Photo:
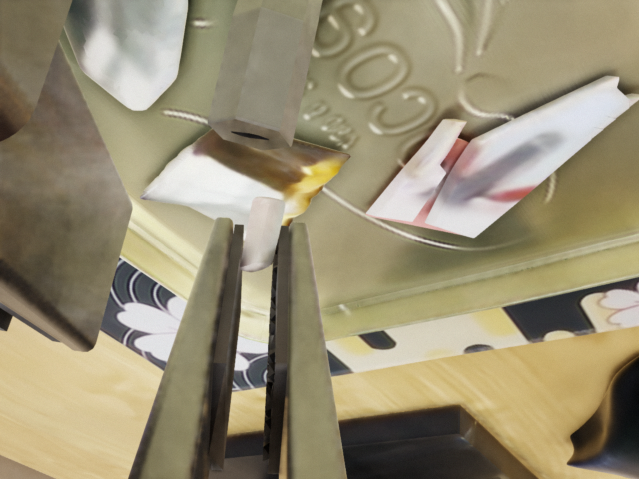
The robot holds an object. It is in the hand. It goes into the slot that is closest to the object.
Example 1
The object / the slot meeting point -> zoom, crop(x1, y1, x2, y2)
crop(180, 100, 400, 320)
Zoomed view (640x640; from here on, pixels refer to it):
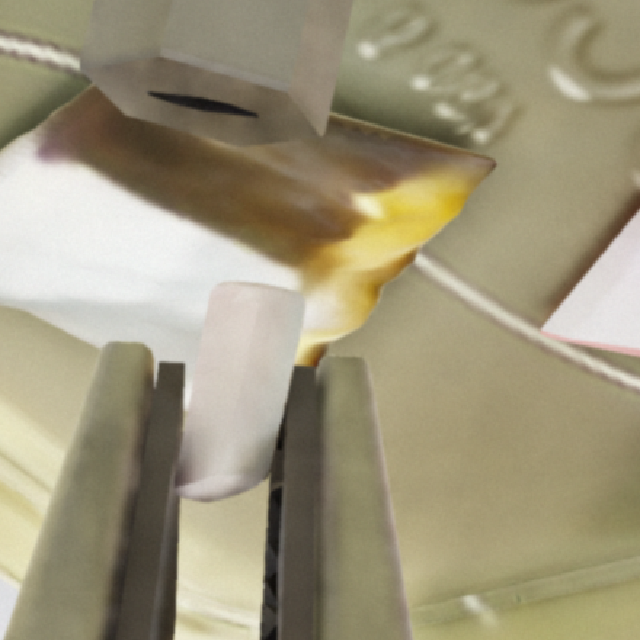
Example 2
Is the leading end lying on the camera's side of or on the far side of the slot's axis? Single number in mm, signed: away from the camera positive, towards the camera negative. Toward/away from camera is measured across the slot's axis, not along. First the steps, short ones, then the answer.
Leading end at (261, 283), slot at (202, 104)
Gap along the axis ≈ 11.5 mm
Pushed straight in, it lands at (293, 137)
Its miss has a component of 11.6 px away from the camera
Scale that way ≈ 4.02 px/mm
Offset = 11.6 / 4.02 = 2.9 mm
Answer: 2.9
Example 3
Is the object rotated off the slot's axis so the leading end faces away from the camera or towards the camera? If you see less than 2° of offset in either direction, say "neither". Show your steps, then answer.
If it were straight, the object would be seen about 77° from end-on
It's seen about 73° from end-on
Its back end leans 77 - 73 = 4° towards the camera, so its leading end points away from the camera
Answer: away
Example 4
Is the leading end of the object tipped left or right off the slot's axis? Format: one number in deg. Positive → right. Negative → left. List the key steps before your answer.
Leading end at (261, 283)
10 mm back along its center line: (234, 412)
If it were straight, that would be at (233, 413)
The difference has a component of 0.3 px right
At about 13.79 px/mm, that's 0.3 / 13.79 = 0.0 mm
Its back end leans asin(0.0 / 10) = 0° that way
Answer: 0
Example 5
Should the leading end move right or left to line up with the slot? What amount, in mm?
7.0 mm left
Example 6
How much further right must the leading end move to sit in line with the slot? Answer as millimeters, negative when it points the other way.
-7.0
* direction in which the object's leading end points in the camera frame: [0.18, -0.95, 0.25]
